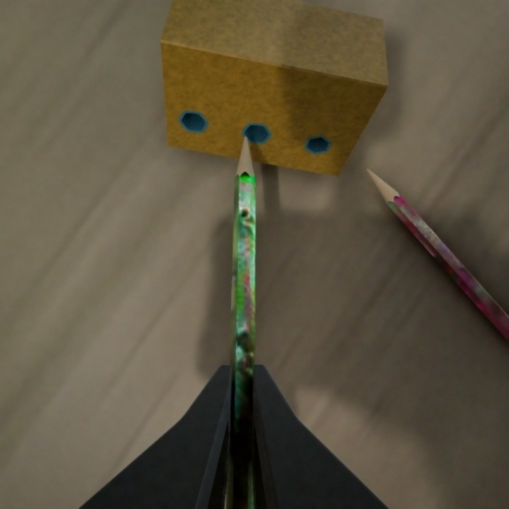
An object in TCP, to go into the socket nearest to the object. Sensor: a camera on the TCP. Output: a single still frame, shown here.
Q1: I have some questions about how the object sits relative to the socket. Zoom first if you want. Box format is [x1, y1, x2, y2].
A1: [190, 60, 330, 200]
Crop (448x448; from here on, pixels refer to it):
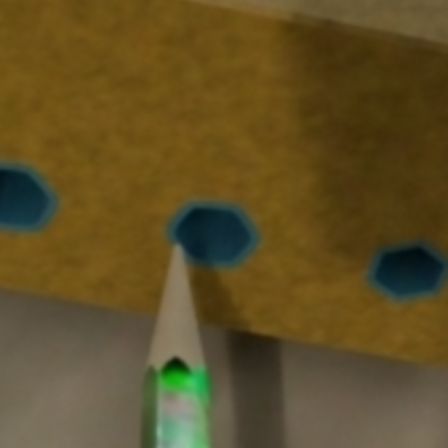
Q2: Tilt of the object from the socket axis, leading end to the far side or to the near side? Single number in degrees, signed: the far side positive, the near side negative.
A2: -3.5
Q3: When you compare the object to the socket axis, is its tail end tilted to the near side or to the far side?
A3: Far side
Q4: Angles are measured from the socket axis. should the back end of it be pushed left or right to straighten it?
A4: left
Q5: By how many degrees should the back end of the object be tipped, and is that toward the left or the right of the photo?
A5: 5.7°, toward the left.
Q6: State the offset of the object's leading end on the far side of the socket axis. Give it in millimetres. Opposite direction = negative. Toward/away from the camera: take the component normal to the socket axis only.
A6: -4
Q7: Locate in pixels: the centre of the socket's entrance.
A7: [212, 235]
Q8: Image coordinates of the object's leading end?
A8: [177, 247]
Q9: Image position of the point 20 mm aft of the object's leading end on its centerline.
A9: [175, 389]
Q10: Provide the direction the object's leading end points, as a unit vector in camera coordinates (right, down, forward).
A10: [0.00, -0.92, 0.39]
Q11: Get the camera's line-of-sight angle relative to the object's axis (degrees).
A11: 50.5 degrees
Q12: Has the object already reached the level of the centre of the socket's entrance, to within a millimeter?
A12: No
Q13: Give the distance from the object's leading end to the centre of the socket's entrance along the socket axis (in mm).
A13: 6 mm
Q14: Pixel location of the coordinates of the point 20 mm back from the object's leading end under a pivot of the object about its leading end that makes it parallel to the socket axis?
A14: [158, 381]
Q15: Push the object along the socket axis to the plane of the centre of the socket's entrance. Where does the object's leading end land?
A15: [183, 207]
